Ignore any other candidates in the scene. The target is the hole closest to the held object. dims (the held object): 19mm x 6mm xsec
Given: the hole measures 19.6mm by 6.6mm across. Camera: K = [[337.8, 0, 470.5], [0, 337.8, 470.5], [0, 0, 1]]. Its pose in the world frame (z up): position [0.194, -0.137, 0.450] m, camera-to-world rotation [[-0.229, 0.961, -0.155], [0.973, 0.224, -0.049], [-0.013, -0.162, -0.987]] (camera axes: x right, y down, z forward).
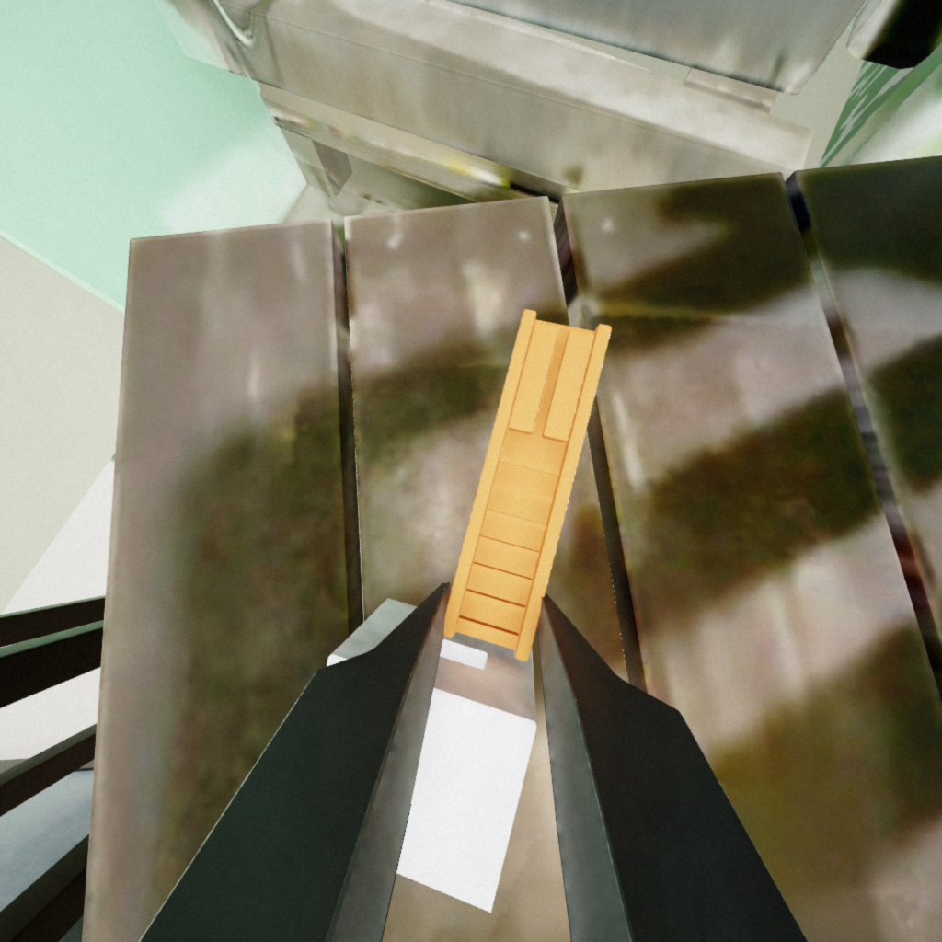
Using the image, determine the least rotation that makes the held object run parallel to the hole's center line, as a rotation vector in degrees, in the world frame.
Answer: [0, 4, 1]
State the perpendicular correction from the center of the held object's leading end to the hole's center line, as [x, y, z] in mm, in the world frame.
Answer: [-0.2, -8.3, -1.0]
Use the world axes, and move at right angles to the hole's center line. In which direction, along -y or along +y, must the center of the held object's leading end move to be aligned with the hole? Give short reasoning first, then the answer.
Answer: Move right ≈ -8.4 mm, along [0.01, 1.00, 0.04]
Move farther from the camera ≈ 0.6 mm, along [-0.20, 0.05, -0.98]
y: -8.4 × 1.0 + 0.6 × 0.05 = -8.4 mm
Final answer: -y
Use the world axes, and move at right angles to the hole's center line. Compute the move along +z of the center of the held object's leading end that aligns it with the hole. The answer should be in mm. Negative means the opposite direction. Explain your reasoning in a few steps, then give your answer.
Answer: Move right ≈ -8.4 mm, along [0.01, 1.00, 0.04]
Move farther from the camera ≈ 0.6 mm, along [-0.20, 0.05, -0.98]
z: -8.4 × 0.04 + 0.6 × -0.98 = -0.9 mm
Final answer: -0.9
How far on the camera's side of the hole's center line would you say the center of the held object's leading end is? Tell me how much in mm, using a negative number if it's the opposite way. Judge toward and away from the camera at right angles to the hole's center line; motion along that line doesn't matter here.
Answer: 0.6
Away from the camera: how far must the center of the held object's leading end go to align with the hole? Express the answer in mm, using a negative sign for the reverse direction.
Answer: 0.6
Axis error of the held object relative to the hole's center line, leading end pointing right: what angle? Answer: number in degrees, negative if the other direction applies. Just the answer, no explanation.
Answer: -1
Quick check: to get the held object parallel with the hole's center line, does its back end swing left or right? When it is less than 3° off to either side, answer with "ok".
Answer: ok
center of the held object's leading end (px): [483, 643]
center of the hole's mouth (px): [443, 647]
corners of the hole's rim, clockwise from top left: [406, 627], [488, 652], [484, 670], [395, 642]
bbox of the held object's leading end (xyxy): [439, 624, 528, 663]
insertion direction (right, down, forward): [-0.22, 0.97, 0.05]
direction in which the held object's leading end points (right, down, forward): [-0.25, 0.97, -0.03]
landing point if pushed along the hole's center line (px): [479, 659]
